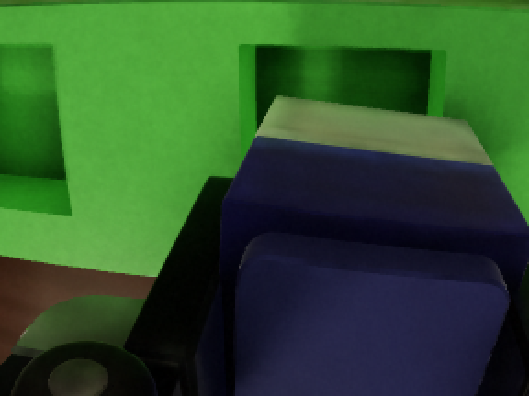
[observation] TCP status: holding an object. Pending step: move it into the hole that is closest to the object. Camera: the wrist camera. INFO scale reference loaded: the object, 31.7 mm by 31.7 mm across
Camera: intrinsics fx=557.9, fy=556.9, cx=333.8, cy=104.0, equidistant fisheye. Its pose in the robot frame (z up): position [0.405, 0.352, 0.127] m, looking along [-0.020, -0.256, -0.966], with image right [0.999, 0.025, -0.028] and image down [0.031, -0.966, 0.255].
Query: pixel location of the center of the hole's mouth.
(339, 146)
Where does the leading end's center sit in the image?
(358, 195)
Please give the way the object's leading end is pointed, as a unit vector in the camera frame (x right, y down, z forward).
[0.04, -0.28, 0.96]
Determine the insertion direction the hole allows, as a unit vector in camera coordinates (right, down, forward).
[0.03, -0.26, 0.97]
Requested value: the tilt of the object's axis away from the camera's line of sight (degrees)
25°
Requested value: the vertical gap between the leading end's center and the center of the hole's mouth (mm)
3.0 mm
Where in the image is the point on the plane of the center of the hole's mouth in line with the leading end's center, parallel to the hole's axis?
(358, 188)
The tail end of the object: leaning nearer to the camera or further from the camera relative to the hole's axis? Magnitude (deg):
further, 1°
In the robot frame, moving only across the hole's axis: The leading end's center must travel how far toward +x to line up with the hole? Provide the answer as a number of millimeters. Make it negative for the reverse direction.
-3.6
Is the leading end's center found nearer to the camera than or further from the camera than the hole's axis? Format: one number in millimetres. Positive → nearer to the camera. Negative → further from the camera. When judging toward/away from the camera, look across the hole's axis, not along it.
-7.8
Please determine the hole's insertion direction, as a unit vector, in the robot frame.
[0.00, 0.00, -1.00]
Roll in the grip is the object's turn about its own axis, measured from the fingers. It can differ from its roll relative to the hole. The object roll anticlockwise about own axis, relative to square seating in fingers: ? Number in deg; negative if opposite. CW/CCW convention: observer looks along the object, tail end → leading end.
-3
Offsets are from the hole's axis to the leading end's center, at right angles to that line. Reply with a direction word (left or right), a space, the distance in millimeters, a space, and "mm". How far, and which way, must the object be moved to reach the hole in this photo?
left 3.3 mm
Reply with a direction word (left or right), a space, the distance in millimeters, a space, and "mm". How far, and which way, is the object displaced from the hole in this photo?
right 3.3 mm
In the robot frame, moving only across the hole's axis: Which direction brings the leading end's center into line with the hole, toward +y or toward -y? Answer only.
+y
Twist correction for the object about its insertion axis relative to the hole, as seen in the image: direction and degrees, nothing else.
counterclockwise 6°
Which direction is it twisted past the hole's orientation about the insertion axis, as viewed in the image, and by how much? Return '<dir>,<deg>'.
clockwise,6
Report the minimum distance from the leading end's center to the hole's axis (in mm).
8.5 mm
